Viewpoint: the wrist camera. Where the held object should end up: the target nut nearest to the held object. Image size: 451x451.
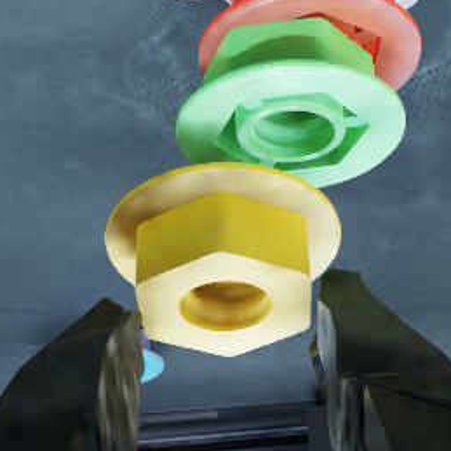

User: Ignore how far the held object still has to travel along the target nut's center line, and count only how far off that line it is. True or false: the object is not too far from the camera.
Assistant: False
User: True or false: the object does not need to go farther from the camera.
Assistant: True
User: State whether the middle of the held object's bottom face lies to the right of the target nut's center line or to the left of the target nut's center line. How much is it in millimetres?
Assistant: 10.6 mm left
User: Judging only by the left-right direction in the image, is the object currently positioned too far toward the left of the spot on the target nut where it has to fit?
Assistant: Yes
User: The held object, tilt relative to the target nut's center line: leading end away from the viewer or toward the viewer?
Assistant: away
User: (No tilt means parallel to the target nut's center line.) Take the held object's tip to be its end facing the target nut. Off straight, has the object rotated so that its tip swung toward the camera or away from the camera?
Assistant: Away from the camera
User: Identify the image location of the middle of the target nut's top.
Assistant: (291, 136)
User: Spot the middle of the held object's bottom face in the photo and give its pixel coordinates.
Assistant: (224, 234)
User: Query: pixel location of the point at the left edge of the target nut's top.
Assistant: (175, 141)
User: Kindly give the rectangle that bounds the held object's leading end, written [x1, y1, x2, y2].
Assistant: [106, 158, 340, 297]
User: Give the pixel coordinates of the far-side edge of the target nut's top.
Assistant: (290, 193)
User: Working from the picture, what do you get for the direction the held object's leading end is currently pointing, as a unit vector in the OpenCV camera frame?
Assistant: [-0.07, -0.74, 0.67]
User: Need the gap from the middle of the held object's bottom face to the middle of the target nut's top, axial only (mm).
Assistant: 12.6
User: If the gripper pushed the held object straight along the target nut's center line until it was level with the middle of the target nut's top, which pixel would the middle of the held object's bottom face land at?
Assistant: (222, 160)
